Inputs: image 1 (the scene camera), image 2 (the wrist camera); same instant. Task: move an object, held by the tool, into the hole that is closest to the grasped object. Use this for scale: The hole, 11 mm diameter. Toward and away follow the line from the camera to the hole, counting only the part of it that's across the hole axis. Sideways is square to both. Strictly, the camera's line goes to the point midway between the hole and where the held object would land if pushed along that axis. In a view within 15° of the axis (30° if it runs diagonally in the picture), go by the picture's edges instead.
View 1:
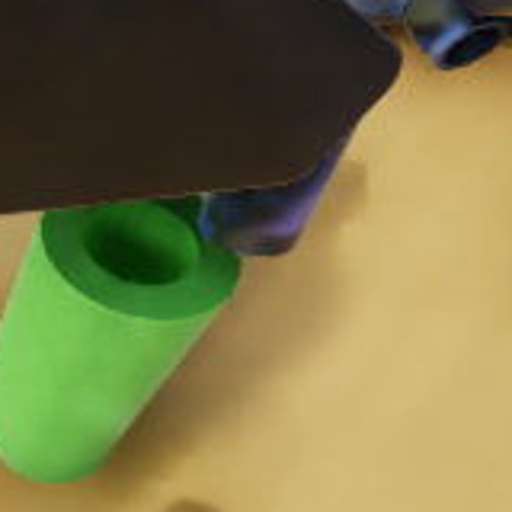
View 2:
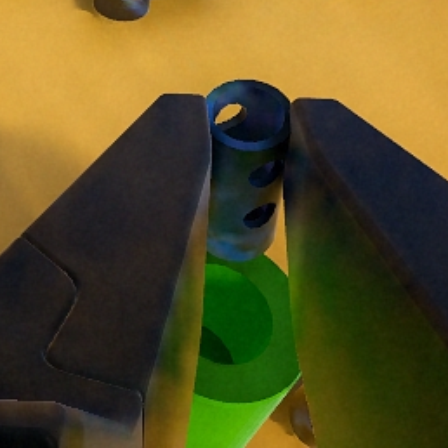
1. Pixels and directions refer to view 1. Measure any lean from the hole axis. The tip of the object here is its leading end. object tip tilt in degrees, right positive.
9
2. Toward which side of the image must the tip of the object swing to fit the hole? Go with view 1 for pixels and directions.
Left
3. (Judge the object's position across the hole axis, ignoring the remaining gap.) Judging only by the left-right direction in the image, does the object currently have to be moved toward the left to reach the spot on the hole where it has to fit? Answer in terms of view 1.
Yes
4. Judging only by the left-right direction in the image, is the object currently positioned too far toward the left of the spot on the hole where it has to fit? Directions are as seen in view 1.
No
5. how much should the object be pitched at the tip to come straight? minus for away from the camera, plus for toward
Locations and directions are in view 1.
-13°
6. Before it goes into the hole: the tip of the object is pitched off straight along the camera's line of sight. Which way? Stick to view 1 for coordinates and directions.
Toward the lens
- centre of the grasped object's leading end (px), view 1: [244, 234]
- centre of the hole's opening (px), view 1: [139, 241]
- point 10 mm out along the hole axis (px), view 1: [181, 165]
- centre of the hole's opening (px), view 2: [220, 312]
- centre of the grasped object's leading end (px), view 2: [234, 228]
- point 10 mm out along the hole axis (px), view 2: [255, 257]
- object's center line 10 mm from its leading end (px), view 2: [241, 167]
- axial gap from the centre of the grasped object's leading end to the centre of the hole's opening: 2.5 mm
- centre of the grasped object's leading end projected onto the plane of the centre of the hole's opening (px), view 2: [226, 241]
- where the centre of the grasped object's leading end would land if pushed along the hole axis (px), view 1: [232, 251]
